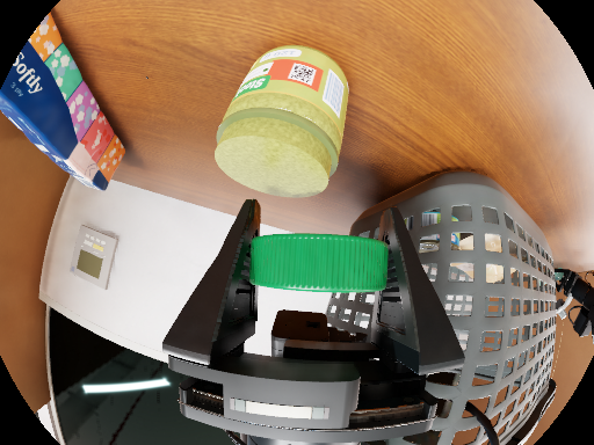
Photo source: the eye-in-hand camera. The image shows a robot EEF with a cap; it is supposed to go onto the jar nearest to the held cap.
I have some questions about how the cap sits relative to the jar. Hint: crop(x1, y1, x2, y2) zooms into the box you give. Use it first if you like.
crop(120, 80, 440, 400)
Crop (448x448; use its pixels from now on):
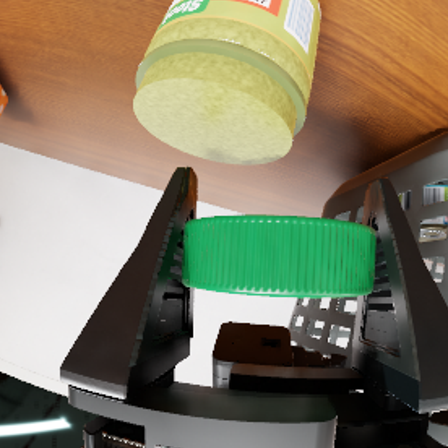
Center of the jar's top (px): (210, 130)
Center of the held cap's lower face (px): (280, 232)
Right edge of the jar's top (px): (291, 148)
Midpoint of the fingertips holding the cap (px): (282, 174)
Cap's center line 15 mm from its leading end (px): (277, 275)
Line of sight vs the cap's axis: 83°
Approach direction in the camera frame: [0.20, -0.94, 0.28]
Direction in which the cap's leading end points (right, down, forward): [0.06, -0.97, 0.22]
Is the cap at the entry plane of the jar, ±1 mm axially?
No
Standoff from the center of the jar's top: 29 mm
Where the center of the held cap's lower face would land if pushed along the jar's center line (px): (293, 157)
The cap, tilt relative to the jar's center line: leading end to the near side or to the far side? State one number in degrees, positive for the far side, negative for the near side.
-3
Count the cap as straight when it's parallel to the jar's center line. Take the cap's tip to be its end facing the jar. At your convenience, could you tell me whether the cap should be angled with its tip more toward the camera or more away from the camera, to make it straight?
Away
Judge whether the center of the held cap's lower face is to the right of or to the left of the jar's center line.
Right
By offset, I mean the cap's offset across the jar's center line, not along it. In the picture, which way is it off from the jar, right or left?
right
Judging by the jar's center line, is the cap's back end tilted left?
No
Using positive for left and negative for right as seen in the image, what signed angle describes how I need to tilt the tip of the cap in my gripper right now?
-9°
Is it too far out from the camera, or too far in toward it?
Too far out from the camera, 7 mm.
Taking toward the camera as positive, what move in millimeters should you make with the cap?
7 mm
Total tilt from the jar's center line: 9°
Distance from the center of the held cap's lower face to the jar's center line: 33 mm
